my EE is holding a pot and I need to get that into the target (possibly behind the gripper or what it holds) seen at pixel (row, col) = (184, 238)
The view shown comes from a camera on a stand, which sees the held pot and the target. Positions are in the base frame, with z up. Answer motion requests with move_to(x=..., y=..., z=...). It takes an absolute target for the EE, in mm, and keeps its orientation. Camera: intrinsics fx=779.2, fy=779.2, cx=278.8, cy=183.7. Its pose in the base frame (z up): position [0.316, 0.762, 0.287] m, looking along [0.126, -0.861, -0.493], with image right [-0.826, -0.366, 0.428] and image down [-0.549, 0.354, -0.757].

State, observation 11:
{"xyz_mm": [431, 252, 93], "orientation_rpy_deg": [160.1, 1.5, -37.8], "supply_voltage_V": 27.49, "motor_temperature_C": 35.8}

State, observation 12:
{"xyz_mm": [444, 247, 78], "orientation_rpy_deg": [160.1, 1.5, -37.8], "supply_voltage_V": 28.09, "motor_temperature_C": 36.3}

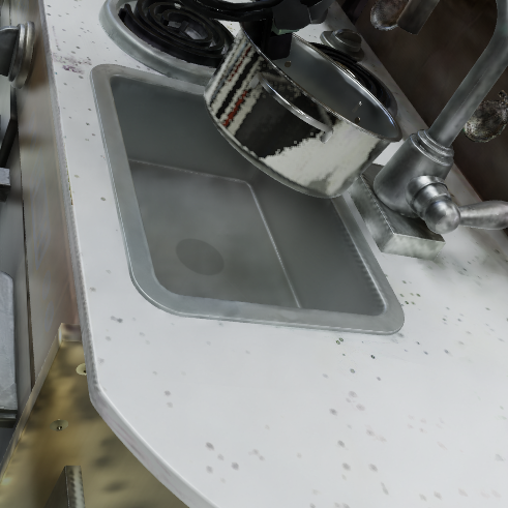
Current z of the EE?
78 mm
